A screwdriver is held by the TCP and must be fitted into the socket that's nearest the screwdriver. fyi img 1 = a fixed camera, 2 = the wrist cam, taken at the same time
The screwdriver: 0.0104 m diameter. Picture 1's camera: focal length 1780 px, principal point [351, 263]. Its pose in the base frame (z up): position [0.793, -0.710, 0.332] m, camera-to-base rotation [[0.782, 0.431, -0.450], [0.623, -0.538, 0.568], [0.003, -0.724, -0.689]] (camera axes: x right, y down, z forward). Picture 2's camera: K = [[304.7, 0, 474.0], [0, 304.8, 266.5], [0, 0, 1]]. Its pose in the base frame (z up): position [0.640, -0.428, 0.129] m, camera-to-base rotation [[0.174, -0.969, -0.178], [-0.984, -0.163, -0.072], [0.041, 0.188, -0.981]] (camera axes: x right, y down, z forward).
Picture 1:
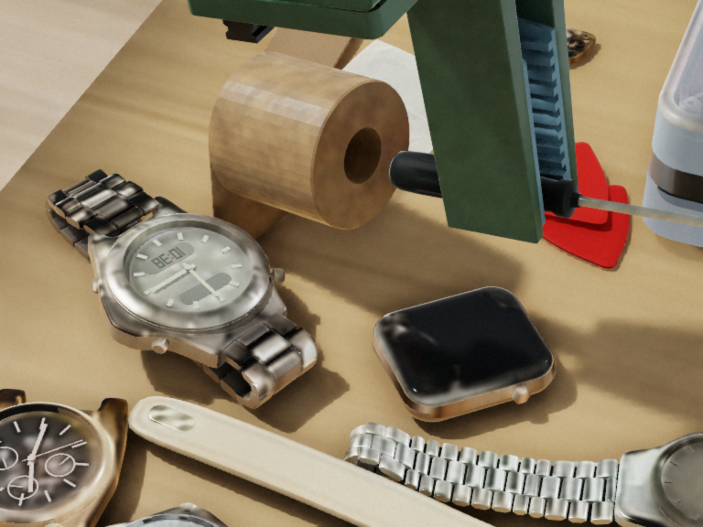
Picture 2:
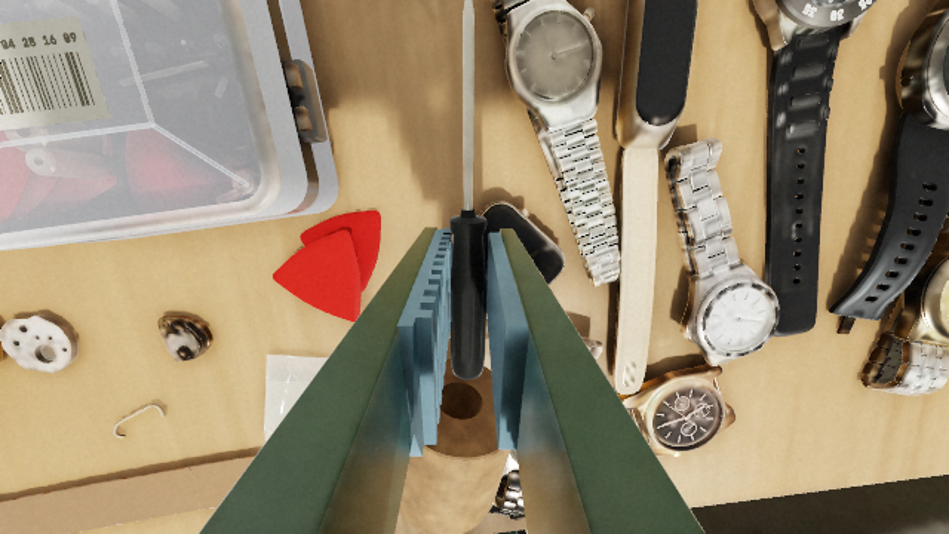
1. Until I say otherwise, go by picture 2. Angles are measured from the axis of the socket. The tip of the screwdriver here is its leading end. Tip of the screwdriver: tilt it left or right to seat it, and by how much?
Left by 10°
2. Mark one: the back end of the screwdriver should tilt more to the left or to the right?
right
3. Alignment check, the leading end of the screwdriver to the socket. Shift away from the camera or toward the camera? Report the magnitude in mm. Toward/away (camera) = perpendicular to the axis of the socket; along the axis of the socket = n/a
Toward, 0.5 mm
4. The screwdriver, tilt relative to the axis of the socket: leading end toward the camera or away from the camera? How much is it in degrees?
Away, 1 deg
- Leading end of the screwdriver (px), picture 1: [395, 168]
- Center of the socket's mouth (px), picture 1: [362, 155]
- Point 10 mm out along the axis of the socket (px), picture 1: [393, 165]
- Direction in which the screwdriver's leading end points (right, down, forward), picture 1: [-0.86, -0.17, 0.48]
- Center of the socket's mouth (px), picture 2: [460, 399]
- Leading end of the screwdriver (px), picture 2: [467, 371]
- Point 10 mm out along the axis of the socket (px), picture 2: [465, 375]
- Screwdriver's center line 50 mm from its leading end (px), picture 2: [467, 209]
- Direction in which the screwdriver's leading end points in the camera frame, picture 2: [-0.01, 0.92, 0.39]
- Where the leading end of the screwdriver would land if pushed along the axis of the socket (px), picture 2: [461, 398]
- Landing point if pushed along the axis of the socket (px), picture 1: [361, 158]
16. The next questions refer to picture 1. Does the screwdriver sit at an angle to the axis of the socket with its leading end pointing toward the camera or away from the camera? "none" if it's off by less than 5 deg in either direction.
Toward
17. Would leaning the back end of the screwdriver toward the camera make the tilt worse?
No
